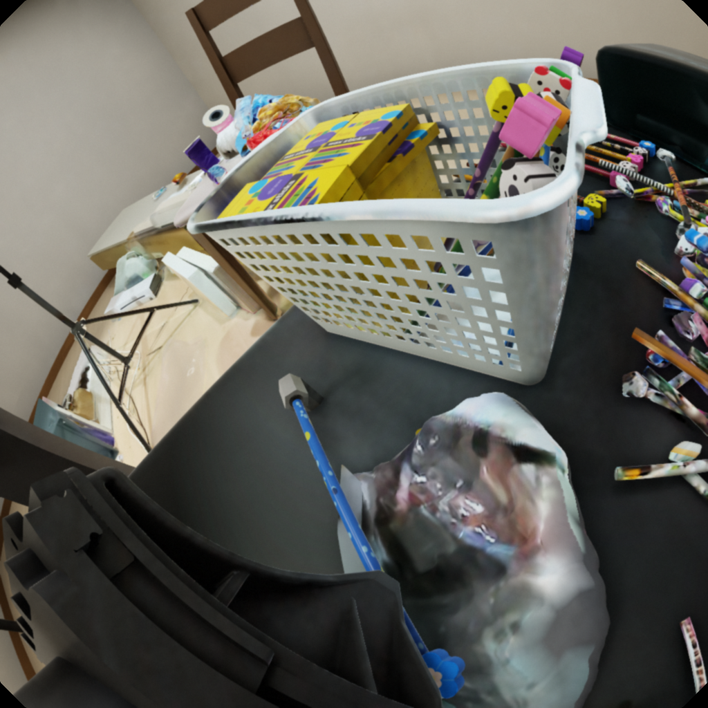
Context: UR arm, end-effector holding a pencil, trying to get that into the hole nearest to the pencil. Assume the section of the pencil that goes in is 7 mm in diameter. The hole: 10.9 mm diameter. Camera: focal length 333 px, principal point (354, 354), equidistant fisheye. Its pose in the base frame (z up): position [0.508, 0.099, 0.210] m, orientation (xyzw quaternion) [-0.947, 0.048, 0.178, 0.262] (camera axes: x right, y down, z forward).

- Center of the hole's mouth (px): (296, 401)
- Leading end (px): (297, 402)
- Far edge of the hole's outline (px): (299, 407)
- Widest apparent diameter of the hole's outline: 15 px
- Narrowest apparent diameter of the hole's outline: 13 px
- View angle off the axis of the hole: 34 deg
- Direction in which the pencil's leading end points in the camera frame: [-0.38, -0.48, 0.79]
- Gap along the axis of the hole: 2.1 mm
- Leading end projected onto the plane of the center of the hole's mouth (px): (296, 401)
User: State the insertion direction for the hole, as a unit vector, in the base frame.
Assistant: [-0.53, 0.77, -0.36]
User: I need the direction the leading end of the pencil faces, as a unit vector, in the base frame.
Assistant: [-0.51, 0.82, -0.26]
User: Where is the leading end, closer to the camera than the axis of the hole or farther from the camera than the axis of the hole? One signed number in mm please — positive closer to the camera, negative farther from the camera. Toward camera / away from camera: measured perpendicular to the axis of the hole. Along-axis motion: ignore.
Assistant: 0.0
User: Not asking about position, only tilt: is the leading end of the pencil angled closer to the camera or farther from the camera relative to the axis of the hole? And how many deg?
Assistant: 6 deg closer
